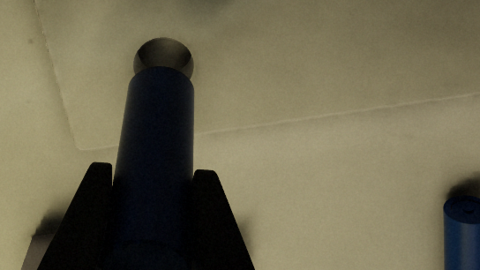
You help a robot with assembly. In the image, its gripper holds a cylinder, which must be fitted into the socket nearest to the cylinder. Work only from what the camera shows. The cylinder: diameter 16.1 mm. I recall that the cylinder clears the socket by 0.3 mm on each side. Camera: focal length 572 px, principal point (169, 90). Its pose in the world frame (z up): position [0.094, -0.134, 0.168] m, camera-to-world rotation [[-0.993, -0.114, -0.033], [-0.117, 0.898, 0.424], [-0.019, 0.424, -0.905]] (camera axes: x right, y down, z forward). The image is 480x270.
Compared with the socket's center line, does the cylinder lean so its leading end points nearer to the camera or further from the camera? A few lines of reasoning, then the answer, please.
If it were straight, the cylinder would be seen about 25° from end-on
It's seen about 40° from end-on
Its rear end leans 40 - 25 = 15° further from the camera, so its leading end points nearer to the camera
Answer: nearer
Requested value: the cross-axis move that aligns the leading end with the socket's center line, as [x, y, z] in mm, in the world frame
[-0.3, 3.0, 0.0]
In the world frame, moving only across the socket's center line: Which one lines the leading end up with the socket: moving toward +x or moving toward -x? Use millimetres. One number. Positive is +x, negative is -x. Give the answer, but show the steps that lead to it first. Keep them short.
Move to the right ≈ 0.2 mm, along [-1.00, -0.05, 0.00]
Move further from the camera ≈ 3.0 mm, along [-0.05, 1.00, 0.00]
x: 0.2 × -1.0 + 3.0 × -0.05 = -0.4 mm
Answer: -0.4
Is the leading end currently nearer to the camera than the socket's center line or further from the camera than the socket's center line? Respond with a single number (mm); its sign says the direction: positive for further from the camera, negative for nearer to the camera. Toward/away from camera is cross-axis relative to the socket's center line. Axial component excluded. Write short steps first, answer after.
Leading end at (161, 91), socket at (163, 65)
Gap along the axis ≈ 23.1 mm
Pushed straight in, it lands at (163, 56)
Its miss has a component of 9.8 px nearer to the camera
Scale that way ≈ 3.31 px/mm
Offset = 9.8 / 3.31 = 3.0 mm
Answer: -3.0
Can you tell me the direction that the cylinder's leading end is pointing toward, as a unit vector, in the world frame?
[0.00, -0.25, -0.97]
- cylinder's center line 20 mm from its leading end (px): (156, 150)
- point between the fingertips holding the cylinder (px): (144, 175)
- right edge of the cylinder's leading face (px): (194, 94)
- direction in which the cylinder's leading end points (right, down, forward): [0.04, -0.63, 0.77]
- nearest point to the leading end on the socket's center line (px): (160, 102)
